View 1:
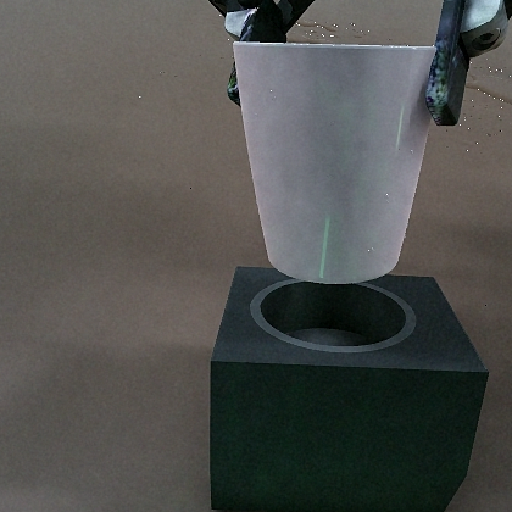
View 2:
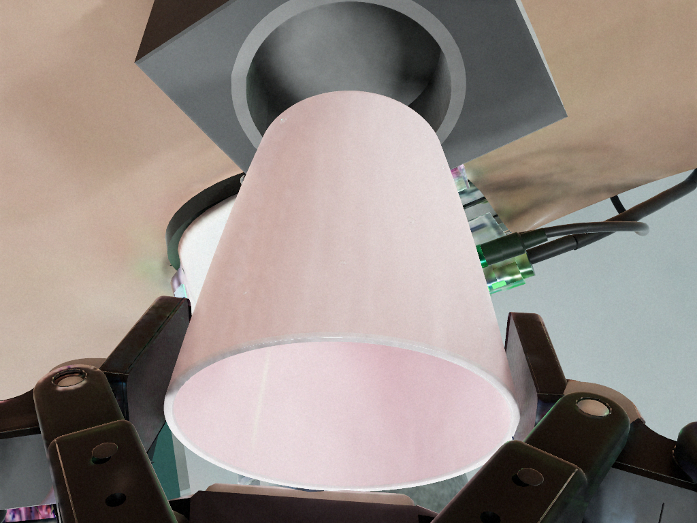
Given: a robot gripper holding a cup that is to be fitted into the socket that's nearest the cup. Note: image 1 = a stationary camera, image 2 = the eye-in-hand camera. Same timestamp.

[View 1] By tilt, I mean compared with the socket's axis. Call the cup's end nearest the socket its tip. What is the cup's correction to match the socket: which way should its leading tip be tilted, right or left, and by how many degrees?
Left, 4 degrees
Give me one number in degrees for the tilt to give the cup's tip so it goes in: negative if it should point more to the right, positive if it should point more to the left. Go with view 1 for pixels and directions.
+4°
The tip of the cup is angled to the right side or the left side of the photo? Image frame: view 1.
It is angled to the right side.
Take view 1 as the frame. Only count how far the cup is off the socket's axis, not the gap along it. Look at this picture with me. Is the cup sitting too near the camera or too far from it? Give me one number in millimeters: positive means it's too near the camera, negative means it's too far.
+4.0 mm
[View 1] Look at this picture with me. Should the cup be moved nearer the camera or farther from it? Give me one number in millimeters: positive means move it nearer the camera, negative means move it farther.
-4.0 mm
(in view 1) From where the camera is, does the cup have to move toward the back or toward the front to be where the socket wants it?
back
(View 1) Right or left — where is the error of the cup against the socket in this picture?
Left
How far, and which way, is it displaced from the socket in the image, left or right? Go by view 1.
2.0 mm left
